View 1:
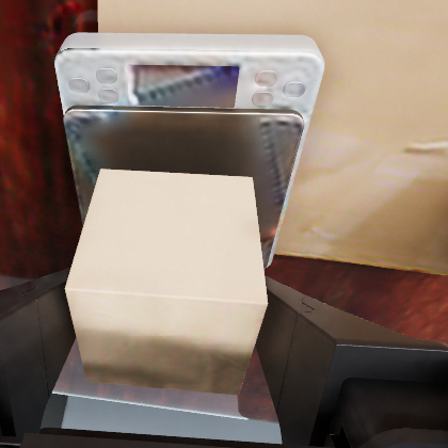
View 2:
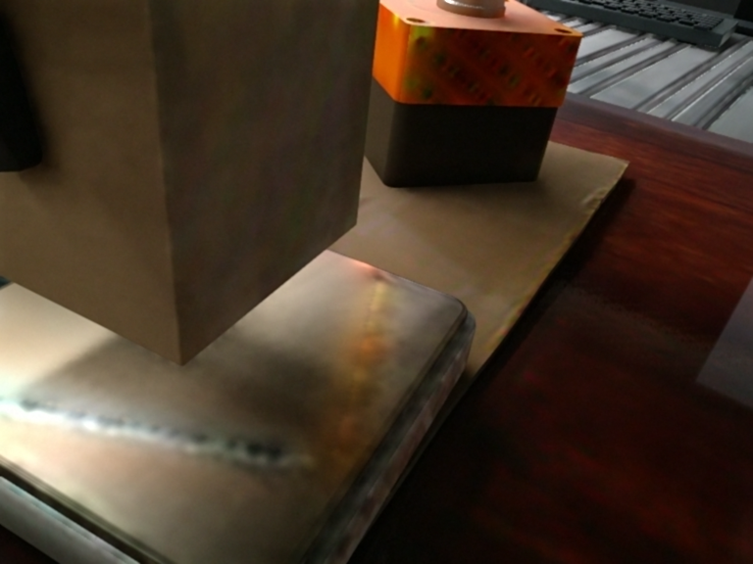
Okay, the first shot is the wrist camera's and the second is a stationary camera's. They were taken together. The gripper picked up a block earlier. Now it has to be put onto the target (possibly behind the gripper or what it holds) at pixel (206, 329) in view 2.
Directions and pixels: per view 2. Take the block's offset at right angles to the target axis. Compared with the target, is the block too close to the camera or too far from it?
Too far
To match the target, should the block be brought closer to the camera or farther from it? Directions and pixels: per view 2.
Closer
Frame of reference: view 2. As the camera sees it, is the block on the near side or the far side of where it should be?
the far side
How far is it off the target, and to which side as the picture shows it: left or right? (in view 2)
6.7 mm to the left
